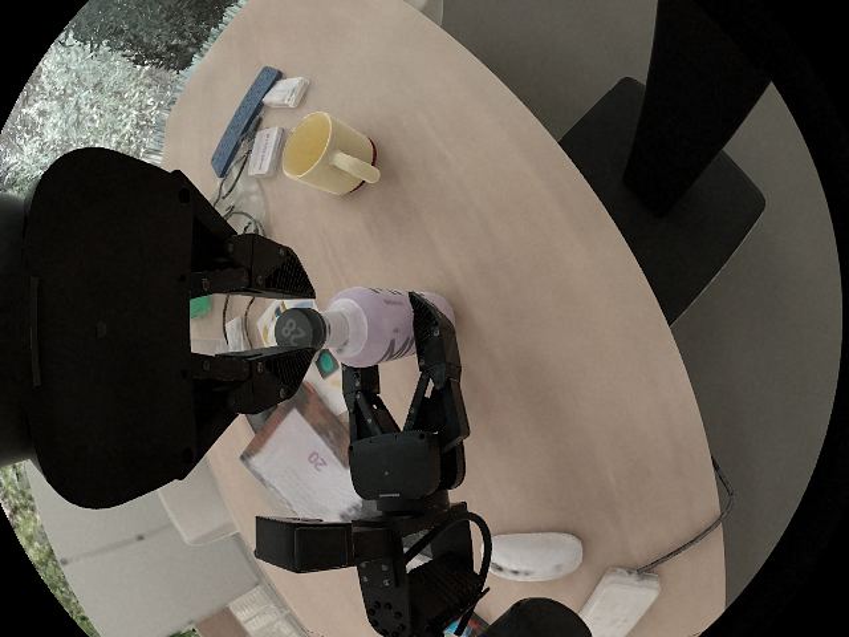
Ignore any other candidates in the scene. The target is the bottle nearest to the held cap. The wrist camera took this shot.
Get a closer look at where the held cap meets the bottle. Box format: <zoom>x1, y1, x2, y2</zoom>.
<zoom>230, 280, 370, 420</zoom>
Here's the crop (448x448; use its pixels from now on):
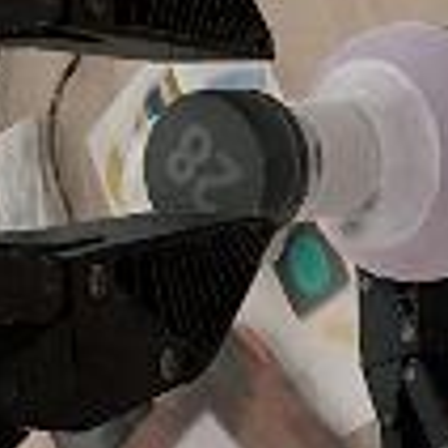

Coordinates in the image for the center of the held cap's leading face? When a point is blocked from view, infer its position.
[246, 165]

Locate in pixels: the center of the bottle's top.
[287, 162]

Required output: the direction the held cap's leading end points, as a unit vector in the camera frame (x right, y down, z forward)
[0.18, 0.00, 0.98]

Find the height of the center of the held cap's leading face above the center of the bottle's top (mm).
11.0

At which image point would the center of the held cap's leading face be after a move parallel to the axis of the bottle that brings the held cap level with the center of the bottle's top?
[285, 162]

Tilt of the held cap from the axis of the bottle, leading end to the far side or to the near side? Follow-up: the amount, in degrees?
16.5 degrees to the far side

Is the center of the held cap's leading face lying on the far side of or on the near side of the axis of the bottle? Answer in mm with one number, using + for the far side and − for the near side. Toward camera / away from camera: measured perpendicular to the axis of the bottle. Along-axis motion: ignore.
0.6

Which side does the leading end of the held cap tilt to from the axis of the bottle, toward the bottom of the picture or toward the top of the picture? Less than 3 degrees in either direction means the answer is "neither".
neither
